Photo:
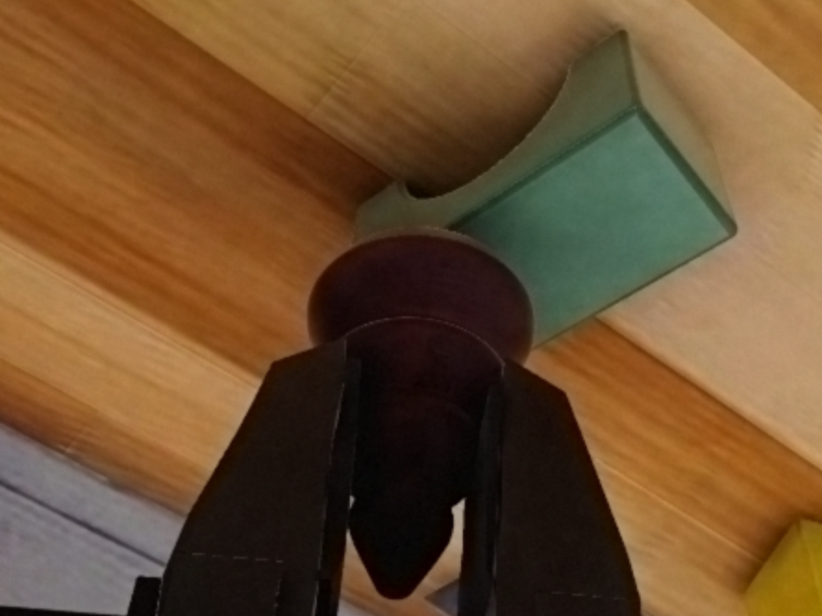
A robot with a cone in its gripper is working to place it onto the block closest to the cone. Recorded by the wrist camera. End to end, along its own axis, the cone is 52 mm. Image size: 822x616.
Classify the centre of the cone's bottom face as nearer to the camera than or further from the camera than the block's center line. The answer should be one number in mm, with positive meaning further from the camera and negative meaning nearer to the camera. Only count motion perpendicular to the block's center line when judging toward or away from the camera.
-3.0

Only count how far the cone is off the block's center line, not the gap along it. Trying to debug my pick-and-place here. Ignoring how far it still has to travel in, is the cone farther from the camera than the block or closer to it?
Closer

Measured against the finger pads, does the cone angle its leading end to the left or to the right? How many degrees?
right, 2°

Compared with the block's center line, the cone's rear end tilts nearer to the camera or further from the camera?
further

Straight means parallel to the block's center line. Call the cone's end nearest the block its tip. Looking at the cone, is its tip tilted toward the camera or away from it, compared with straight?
toward

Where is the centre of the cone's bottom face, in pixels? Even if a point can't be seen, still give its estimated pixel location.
(423,295)

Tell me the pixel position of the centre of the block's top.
(534,268)

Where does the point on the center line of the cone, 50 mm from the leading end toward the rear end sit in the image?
(395,581)

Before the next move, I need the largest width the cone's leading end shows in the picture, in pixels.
198 px

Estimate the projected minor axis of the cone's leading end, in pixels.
141 px

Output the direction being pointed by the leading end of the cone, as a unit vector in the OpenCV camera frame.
[0.04, -0.68, 0.73]

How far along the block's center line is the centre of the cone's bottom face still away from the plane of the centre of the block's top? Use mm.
12.5 mm

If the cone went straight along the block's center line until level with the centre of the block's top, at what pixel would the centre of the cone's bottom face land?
(428,249)

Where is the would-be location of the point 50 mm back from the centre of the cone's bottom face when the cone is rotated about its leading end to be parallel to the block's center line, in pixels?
(398,550)

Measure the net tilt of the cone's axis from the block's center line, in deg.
7°
